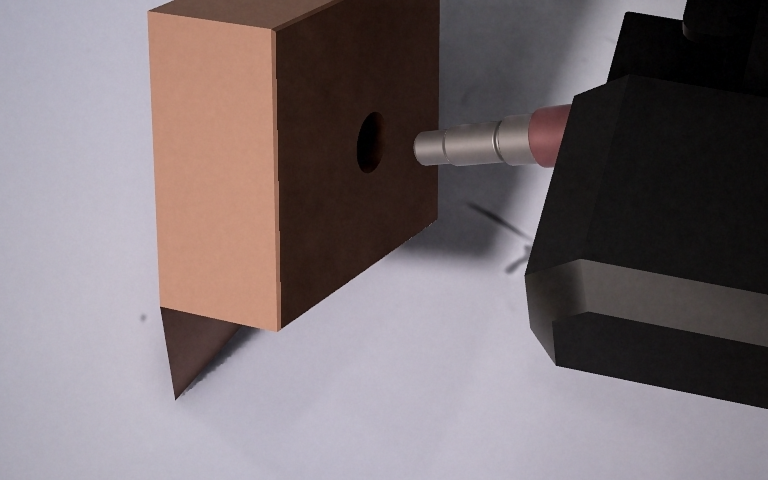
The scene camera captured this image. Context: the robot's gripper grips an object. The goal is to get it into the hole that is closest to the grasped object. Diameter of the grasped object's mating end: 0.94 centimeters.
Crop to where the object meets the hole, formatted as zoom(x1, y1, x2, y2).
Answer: zoom(280, 0, 610, 330)
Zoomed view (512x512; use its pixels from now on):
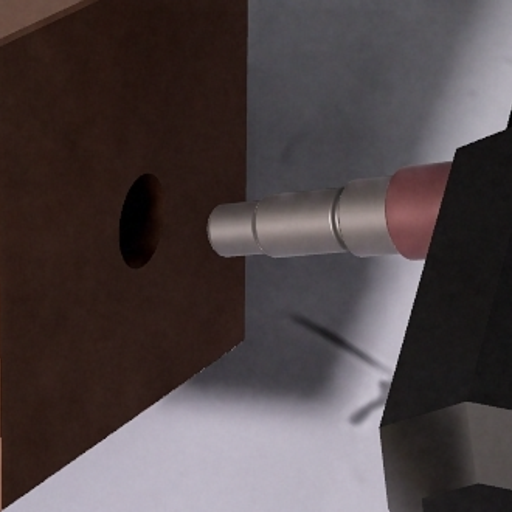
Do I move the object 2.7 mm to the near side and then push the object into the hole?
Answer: Not yet. That move goes the wrong way. Swing the object's rear end 12° toward the bottom of the picture and 10° to the far side, pivoting on its leading end. Shift the object 2.7 mm to the far side. Then slide it straight in.
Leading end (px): (219, 231)
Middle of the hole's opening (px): (142, 221)
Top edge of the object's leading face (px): (219, 204)
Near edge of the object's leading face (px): (203, 229)
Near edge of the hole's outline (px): (120, 217)
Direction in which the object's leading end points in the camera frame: [-0.81, 0.05, 0.59]
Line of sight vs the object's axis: 55°
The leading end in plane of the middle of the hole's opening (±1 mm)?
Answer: No
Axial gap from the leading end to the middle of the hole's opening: 14.3 mm
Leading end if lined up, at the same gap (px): (226, 235)
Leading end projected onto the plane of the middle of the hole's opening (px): (134, 216)
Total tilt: 16°
